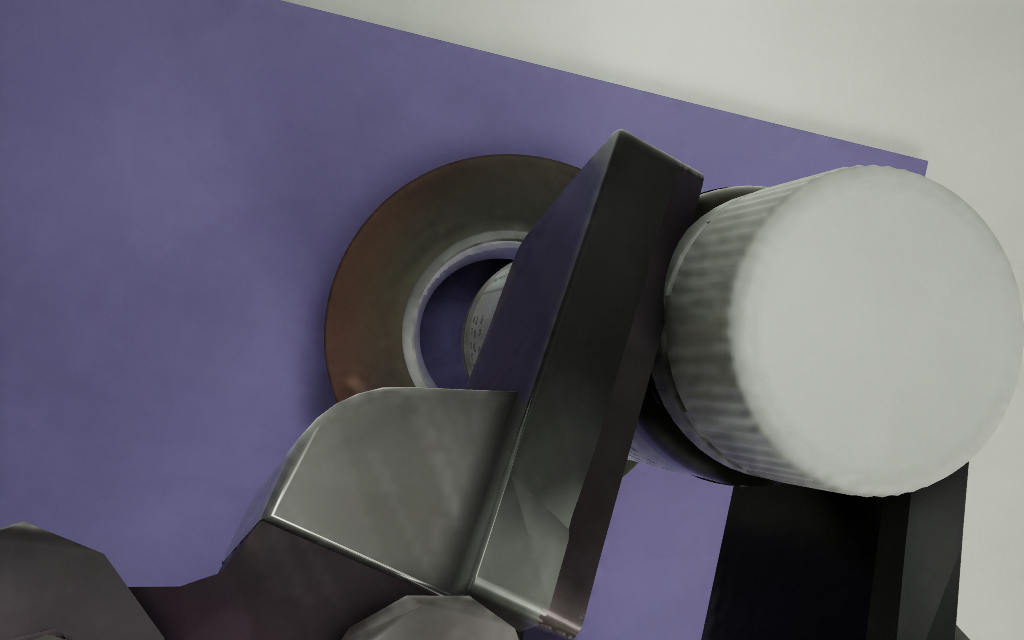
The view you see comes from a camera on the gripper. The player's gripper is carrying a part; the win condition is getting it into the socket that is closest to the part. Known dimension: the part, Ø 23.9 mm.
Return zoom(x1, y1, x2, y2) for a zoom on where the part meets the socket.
zoom(320, 40, 920, 640)
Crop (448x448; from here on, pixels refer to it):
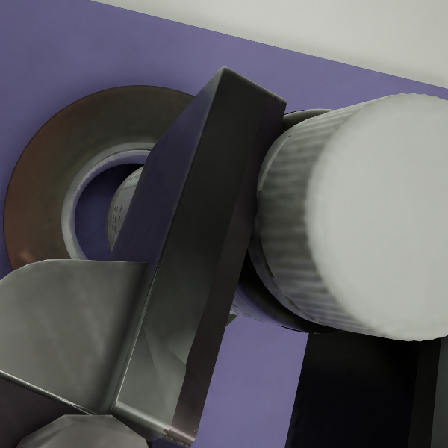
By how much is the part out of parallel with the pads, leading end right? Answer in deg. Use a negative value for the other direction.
-0.1
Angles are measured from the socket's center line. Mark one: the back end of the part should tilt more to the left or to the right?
left
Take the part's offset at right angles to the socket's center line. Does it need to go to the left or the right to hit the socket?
left
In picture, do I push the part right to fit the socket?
No
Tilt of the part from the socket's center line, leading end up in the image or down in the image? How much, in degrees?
0.2° up
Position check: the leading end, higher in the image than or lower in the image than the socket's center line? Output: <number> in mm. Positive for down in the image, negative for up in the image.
1
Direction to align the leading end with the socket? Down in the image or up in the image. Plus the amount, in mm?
1 mm up
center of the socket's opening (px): (141, 220)
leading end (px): (168, 227)
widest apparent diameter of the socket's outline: 143 px
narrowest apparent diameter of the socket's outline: 140 px
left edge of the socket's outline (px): (69, 219)
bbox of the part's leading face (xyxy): [104, 161, 230, 292]
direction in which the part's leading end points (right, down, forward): [-0.24, 0.03, 0.97]
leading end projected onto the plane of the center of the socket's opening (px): (164, 227)
